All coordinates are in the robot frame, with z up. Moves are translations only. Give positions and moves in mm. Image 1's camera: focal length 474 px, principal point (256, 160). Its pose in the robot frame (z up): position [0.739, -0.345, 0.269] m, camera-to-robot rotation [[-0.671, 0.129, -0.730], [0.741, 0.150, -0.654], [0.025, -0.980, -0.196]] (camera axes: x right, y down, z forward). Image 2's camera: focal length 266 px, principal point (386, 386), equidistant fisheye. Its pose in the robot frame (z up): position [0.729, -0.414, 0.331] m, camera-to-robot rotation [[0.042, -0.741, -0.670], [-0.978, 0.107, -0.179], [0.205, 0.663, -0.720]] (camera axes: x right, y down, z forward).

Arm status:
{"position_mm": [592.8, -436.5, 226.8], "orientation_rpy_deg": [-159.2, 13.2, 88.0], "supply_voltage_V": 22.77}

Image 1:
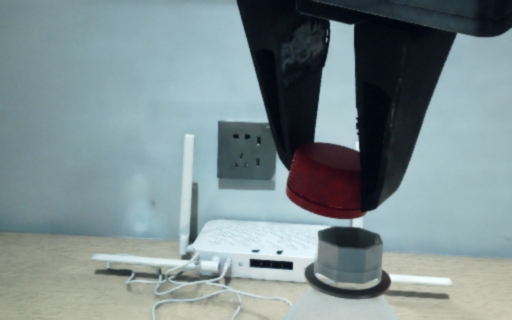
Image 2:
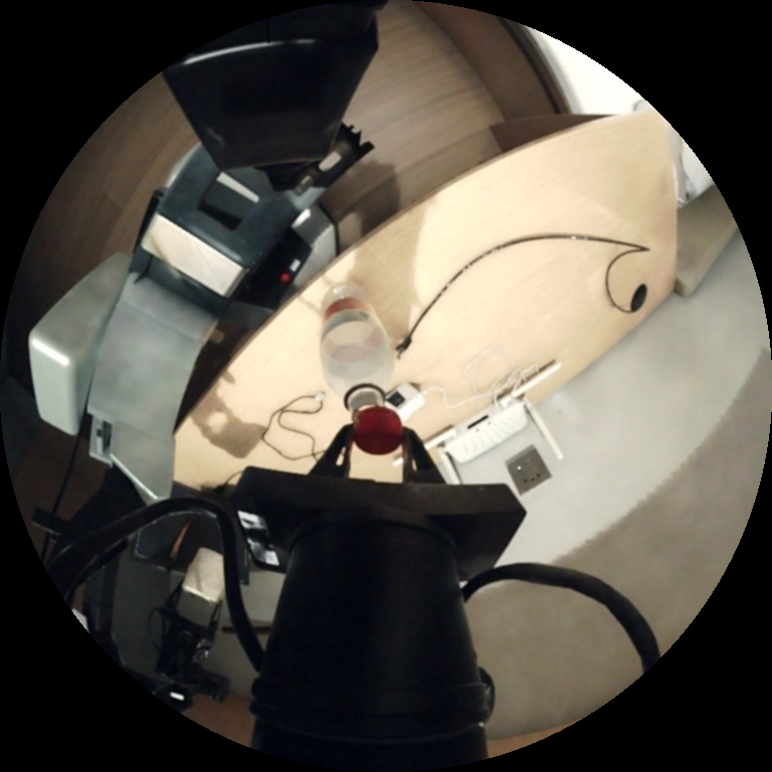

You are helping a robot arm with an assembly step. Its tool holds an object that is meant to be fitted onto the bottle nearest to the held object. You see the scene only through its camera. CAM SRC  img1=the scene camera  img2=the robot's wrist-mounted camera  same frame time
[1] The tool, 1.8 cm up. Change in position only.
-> [0.0, 0.0, 18.0]
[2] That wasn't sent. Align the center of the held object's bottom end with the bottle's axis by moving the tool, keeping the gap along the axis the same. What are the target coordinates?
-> [581.6, -432.4, 226.8]
